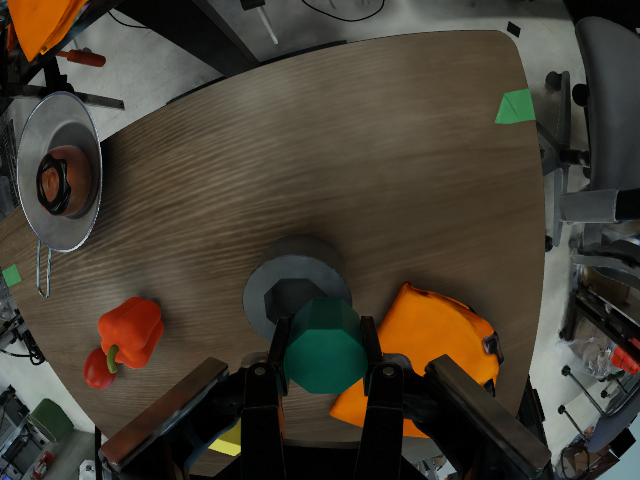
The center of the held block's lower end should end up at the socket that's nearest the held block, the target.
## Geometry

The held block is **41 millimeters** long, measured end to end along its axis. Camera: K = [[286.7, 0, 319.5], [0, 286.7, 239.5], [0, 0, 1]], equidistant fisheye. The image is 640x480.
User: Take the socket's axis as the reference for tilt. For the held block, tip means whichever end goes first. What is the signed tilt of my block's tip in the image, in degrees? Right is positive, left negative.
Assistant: 2.0°

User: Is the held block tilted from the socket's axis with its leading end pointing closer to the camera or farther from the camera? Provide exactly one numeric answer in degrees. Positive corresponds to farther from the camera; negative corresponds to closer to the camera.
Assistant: +8.1

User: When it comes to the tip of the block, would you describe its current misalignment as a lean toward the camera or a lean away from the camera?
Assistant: Away

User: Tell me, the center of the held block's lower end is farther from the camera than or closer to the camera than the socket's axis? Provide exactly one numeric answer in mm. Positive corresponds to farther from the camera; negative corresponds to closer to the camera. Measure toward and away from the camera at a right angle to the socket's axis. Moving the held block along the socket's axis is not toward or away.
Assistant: +7.9

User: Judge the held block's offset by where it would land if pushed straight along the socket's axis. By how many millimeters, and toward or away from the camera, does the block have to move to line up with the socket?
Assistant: 7.9 mm toward the camera.

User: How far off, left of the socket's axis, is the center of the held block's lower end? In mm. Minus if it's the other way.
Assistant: -19.0

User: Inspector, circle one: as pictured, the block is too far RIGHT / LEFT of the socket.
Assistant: Right
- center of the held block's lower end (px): (327, 326)
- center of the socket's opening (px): (296, 307)
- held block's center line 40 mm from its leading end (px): (325, 363)
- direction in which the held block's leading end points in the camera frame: [0.04, -0.16, 0.99]
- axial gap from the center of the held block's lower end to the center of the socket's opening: 5.1 mm
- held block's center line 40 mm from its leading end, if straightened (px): (327, 373)
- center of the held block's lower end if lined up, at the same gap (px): (295, 311)
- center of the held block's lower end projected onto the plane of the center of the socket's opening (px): (327, 321)
